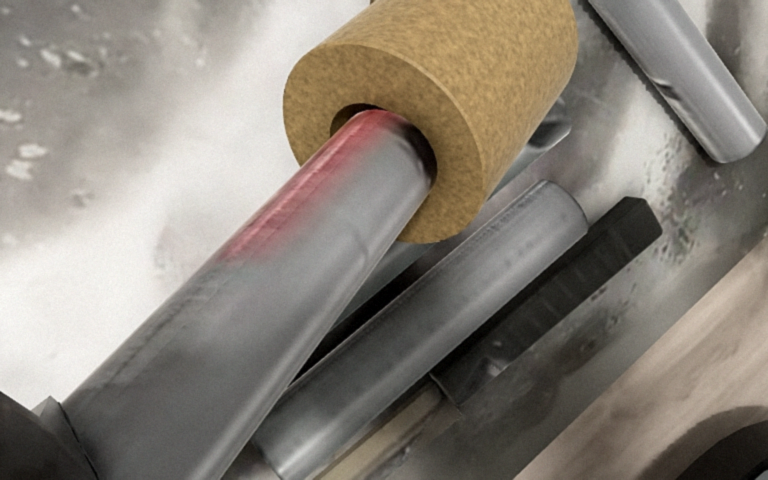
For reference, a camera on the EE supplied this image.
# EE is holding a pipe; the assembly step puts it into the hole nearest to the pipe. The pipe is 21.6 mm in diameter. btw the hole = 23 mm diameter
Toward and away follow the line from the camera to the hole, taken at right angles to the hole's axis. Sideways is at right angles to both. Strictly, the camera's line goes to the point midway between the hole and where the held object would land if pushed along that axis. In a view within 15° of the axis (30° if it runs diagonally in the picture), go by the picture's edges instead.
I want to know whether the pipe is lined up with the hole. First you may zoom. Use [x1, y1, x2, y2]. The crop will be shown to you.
[130, 0, 590, 460]
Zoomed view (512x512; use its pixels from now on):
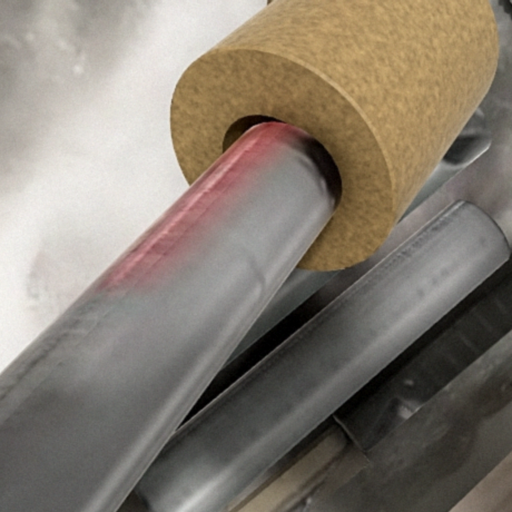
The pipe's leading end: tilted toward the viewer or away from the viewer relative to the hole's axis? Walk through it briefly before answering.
Leading end at (287, 176)
50 mm back along its center line: (121, 367)
If it were straight, that would be at (108, 369)
The difference has a component of 9.7 px toward the viewer
At about 3.0 px/mm, that's 9.7 / 3.0 = 3.2 mm
Its tail end leans asin(3.2 / 50) = 4° that way, so its leading end points away from the viewer
=> Away
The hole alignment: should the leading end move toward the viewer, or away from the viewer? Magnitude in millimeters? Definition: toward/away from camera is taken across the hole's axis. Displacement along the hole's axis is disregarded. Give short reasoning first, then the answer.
Leading end at (287, 176), hole at (274, 170)
Gap along the axis ≈ 1.9 mm
Pushed straight in, it lands at (292, 170)
Its miss has a component of 12.2 px toward the viewer
Scale that way ≈ 3.76 px/mm
Offset = 12.2 / 3.76 = 3.2 mm
=> Away, 3.2 mm
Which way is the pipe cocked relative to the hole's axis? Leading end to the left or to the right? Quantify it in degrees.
Left, 1 degree
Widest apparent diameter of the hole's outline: 125 px
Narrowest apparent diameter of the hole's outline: 85 px
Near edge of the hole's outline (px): (305, 136)
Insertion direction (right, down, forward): [0.50, -0.61, 0.61]
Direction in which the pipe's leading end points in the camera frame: [0.45, -0.60, 0.66]
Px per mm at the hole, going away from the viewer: 3.7
